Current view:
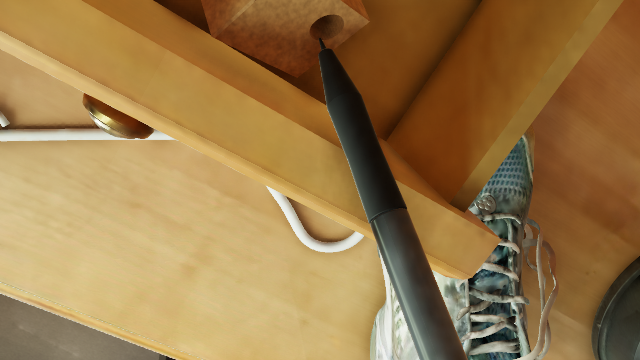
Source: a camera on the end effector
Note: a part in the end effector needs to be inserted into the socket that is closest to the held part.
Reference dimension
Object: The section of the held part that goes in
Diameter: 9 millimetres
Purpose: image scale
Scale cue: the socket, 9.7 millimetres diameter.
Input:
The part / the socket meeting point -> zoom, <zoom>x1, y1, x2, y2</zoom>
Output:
<zoom>230, 0, 380, 150</zoom>
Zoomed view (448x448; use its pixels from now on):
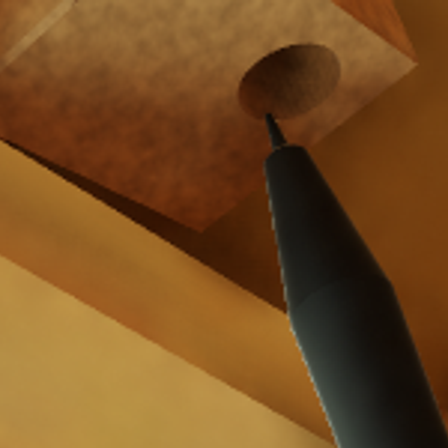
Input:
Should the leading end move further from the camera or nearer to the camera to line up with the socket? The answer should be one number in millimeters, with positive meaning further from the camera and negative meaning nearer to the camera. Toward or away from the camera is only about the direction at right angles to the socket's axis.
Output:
2
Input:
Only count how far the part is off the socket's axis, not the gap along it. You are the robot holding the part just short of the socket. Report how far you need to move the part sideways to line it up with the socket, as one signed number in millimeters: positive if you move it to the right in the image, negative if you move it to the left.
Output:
+3 mm
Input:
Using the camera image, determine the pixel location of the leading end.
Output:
x=267, y=113
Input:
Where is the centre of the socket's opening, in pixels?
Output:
x=289, y=83
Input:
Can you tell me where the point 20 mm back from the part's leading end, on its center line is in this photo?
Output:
x=343, y=303
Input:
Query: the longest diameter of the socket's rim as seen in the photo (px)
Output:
110
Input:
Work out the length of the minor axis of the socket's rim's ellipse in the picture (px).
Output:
69
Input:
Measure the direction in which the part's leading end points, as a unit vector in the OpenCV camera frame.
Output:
[-0.31, -0.87, 0.38]
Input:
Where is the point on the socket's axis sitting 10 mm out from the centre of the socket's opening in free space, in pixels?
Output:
x=325, y=172
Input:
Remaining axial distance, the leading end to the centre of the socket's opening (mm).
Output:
4 mm
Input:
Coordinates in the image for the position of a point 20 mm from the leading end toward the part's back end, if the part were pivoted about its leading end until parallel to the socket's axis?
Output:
x=341, y=303
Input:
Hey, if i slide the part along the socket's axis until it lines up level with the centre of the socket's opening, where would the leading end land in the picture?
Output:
x=254, y=80
